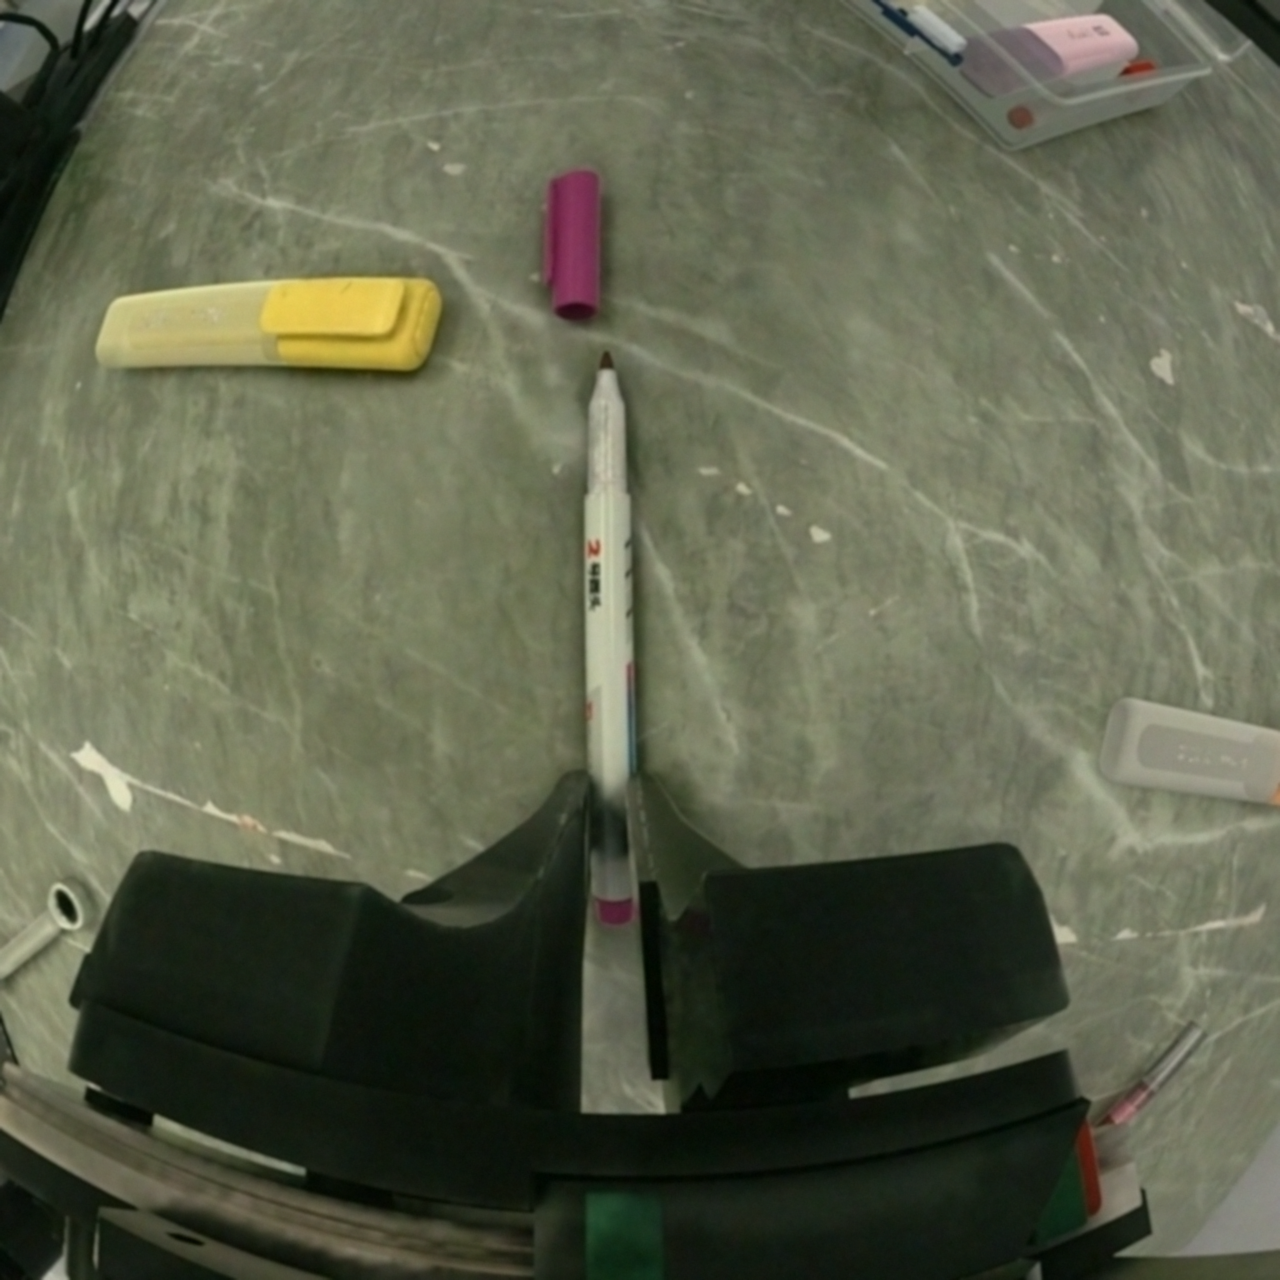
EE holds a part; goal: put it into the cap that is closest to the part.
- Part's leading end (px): (606, 350)
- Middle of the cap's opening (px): (575, 311)
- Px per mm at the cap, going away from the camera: 1.8
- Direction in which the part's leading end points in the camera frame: [-0.01, -1.00, -0.06]
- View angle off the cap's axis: 63.4°
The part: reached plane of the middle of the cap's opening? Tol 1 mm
No
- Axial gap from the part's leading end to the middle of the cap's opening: 10.8 mm
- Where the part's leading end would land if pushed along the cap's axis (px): (605, 310)
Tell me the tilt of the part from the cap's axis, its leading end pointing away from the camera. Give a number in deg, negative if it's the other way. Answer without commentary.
-0.4
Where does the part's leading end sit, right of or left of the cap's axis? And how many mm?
Right, 7.2 mm
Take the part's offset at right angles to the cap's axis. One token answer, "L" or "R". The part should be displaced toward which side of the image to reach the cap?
L
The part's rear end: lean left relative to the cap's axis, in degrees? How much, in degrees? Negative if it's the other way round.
0.7
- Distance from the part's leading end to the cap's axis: 7.2 mm
